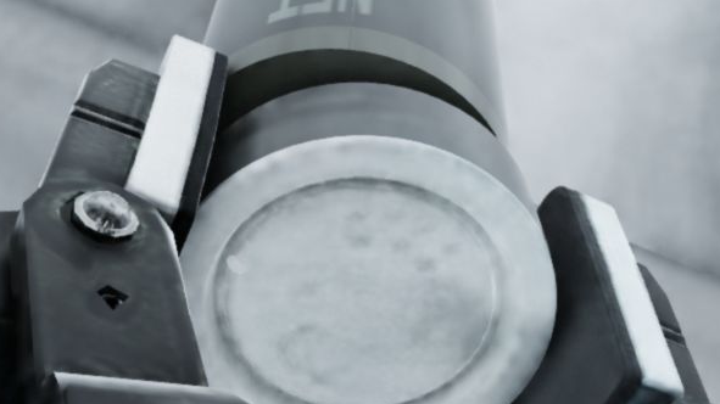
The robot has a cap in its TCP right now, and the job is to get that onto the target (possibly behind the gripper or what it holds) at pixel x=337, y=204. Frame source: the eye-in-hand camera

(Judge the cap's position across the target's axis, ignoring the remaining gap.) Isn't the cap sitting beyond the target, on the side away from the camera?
Yes
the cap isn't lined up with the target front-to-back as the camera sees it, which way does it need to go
forward, toward the camera
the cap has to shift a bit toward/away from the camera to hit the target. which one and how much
toward, 1.4 mm
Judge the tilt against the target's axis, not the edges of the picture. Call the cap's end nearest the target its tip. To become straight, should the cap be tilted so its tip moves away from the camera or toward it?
It should be tilted so its tip moves toward the camera.
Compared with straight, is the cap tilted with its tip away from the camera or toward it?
It's tilted with its tip away from the camera.
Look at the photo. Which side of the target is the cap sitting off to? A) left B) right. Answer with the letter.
B
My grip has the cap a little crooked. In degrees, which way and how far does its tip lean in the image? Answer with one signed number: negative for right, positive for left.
5°
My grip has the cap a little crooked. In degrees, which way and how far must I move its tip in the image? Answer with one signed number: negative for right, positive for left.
-5°
